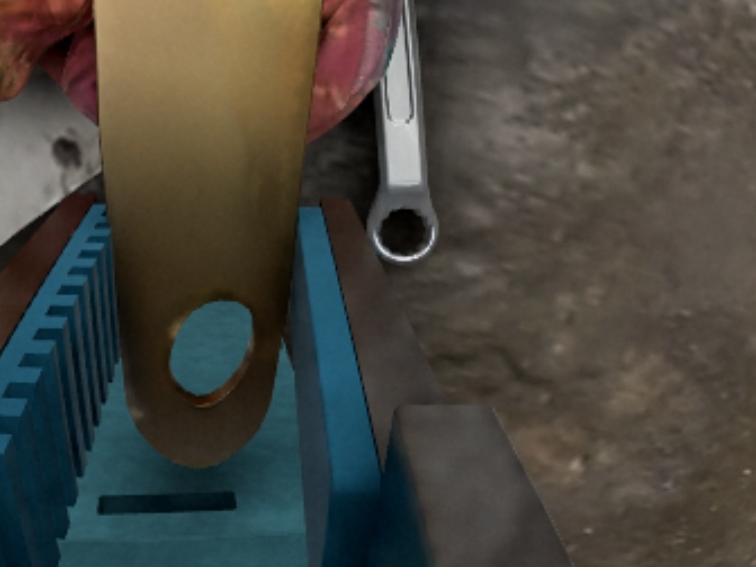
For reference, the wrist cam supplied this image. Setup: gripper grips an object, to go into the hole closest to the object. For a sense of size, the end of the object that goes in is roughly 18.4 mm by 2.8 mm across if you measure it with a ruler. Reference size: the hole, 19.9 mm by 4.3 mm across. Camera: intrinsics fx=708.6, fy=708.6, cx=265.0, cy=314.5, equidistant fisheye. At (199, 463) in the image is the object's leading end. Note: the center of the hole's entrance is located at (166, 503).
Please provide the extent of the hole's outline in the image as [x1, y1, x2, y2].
[96, 491, 237, 514]
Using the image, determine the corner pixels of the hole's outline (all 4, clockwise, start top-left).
(98, 495), (234, 491), (237, 509), (96, 514)
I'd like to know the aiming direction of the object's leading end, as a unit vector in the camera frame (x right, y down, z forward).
[-0.04, 0.90, 0.44]
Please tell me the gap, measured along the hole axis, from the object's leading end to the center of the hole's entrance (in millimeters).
9.0
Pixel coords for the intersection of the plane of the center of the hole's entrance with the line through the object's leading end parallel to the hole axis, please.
(200, 514)
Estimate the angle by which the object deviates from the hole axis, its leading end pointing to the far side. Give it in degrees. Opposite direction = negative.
2
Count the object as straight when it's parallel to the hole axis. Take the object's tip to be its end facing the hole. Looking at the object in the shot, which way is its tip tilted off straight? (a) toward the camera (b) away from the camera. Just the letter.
b
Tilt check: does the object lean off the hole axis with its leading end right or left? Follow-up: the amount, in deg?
1° left
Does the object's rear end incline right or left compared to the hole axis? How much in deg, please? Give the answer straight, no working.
1° right
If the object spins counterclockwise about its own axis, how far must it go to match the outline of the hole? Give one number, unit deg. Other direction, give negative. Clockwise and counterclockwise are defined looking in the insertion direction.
-2
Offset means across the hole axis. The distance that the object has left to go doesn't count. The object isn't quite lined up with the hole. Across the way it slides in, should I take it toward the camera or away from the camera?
away
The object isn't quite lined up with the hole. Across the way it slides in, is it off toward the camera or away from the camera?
toward
